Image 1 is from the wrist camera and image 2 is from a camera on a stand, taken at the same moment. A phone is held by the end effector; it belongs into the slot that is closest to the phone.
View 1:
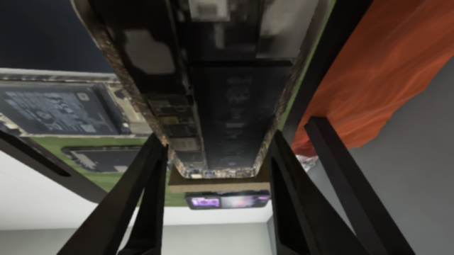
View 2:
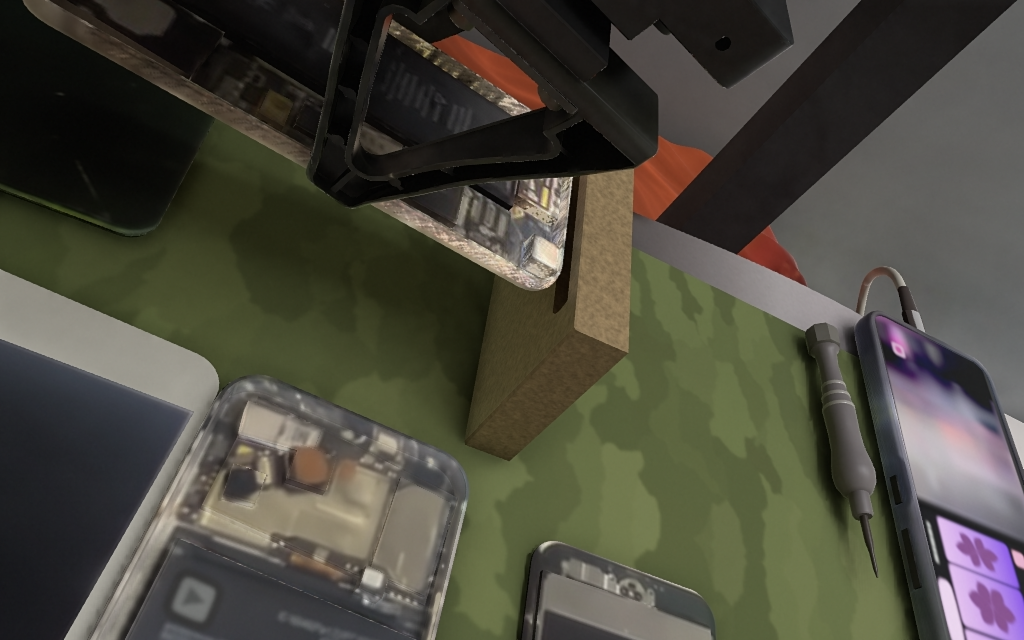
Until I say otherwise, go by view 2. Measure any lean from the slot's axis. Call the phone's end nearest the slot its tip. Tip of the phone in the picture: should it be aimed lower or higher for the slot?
higher

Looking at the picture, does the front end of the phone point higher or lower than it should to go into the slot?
lower

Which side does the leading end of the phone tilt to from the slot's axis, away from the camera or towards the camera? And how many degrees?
Away, 4°

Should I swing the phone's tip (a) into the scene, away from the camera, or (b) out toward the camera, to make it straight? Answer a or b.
b

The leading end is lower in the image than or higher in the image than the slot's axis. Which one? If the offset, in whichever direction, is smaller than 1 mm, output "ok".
Higher
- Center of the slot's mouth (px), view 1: (220, 174)
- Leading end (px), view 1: (220, 175)
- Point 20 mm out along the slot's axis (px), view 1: (219, 163)
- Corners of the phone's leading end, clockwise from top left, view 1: (189, 172), (250, 171), (251, 177), (189, 179)
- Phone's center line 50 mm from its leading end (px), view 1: (217, 148)
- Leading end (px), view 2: (564, 216)
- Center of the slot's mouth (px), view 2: (568, 223)
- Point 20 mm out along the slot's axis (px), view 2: (508, 194)
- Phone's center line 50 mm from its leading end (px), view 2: (414, 124)
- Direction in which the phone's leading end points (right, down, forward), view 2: [0.82, 0.44, 0.36]
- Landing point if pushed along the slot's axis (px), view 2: (571, 219)
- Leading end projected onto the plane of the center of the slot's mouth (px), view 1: (220, 176)
